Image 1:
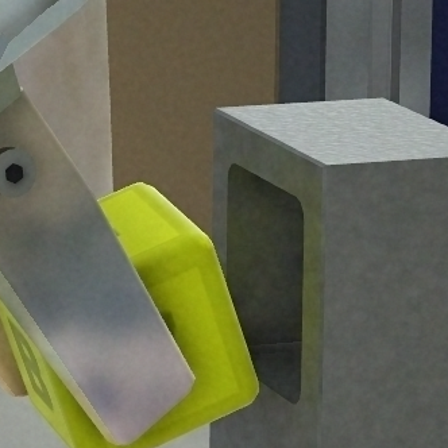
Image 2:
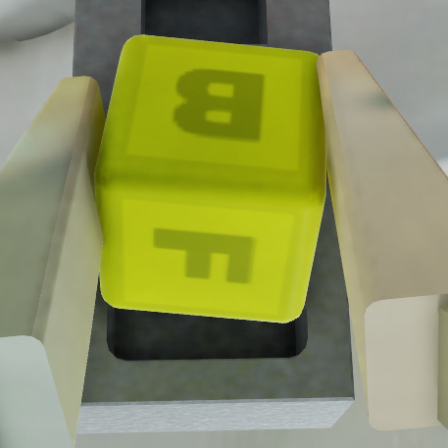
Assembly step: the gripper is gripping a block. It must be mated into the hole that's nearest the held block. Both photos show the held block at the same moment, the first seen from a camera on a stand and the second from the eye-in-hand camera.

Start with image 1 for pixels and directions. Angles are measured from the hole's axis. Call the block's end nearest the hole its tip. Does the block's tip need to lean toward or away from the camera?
It needs to lean away from the camera.
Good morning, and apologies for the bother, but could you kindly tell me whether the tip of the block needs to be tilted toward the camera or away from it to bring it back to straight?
Away
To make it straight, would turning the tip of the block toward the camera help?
No
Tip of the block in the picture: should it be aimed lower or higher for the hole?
lower
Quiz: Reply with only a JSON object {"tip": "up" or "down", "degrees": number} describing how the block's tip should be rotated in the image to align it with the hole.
{"tip": "down", "degrees": 19}
